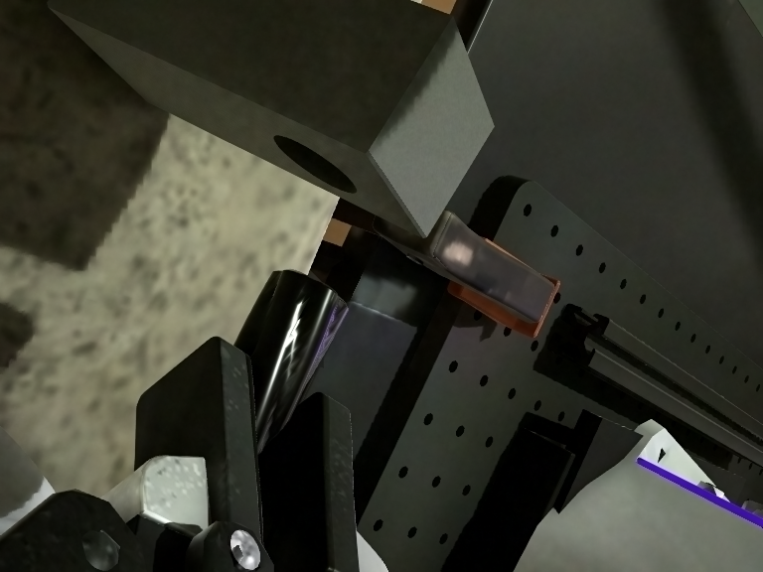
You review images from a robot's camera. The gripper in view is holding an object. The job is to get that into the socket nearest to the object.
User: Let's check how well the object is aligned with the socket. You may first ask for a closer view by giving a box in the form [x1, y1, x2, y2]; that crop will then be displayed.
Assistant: [130, 40, 550, 460]
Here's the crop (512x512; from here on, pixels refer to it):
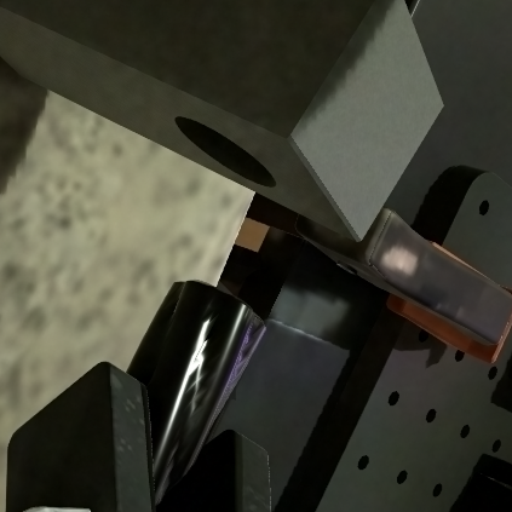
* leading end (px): (222, 301)
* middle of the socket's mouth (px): (225, 152)
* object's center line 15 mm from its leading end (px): (175, 388)
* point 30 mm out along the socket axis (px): (118, 322)
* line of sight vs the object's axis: 75 deg
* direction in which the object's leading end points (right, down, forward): [0.43, -0.85, 0.30]
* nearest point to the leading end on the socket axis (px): (157, 260)
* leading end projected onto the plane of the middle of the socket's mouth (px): (288, 195)
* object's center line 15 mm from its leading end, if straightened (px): (169, 386)
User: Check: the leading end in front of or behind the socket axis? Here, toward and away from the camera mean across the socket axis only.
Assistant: behind
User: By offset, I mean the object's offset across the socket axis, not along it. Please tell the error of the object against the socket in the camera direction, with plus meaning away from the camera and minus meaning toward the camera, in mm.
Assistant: +2.0 mm
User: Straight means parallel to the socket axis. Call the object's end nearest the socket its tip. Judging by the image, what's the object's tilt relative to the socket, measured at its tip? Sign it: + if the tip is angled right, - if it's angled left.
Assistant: -3°
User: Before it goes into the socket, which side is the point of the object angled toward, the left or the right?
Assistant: It's angled toward the left.
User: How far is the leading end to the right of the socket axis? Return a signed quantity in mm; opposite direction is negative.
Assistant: 11.4
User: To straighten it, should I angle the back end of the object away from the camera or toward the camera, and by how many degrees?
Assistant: Away from the camera, 10 degrees
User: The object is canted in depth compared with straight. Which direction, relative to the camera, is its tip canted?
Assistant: Away from the camera
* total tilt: 11 deg
